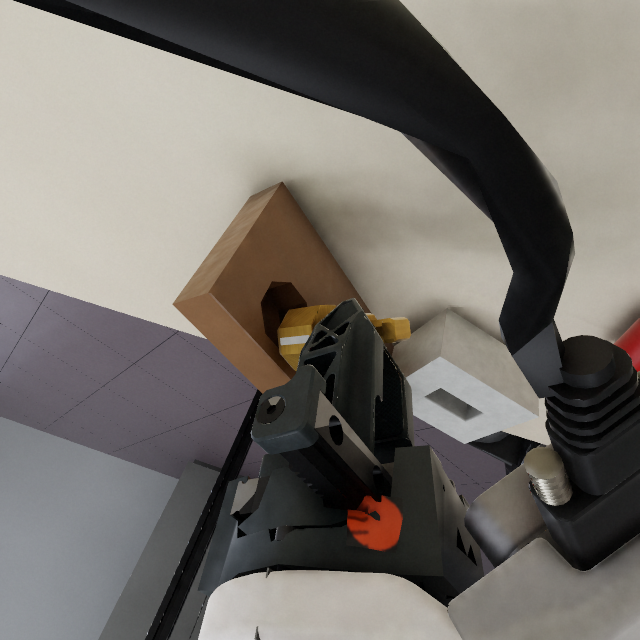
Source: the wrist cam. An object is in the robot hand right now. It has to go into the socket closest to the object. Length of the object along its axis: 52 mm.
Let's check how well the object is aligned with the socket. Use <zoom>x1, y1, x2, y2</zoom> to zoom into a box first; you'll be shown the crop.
<zoom>170, 230, 430, 490</zoom>
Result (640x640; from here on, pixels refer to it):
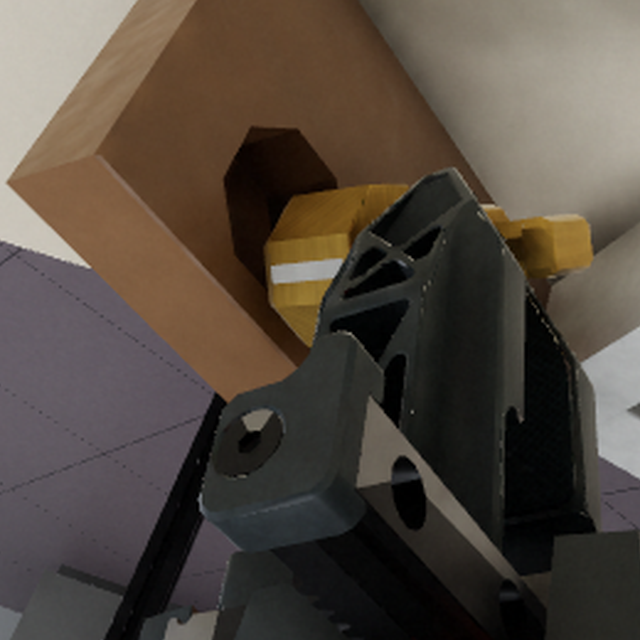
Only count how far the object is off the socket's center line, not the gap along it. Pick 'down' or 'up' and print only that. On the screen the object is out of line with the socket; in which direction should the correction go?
up
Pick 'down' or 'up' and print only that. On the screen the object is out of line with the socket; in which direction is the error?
down
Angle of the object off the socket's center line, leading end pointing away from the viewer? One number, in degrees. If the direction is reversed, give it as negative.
1
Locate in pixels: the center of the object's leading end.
x=307, y=270
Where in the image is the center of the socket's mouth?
x=289, y=214
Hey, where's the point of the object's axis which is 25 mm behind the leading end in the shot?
x=425, y=258
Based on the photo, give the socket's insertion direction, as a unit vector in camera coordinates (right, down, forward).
[-0.80, 0.17, 0.57]
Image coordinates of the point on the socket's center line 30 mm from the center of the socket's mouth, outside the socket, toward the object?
x=428, y=181
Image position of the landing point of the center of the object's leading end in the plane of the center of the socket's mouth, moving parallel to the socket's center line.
x=298, y=272
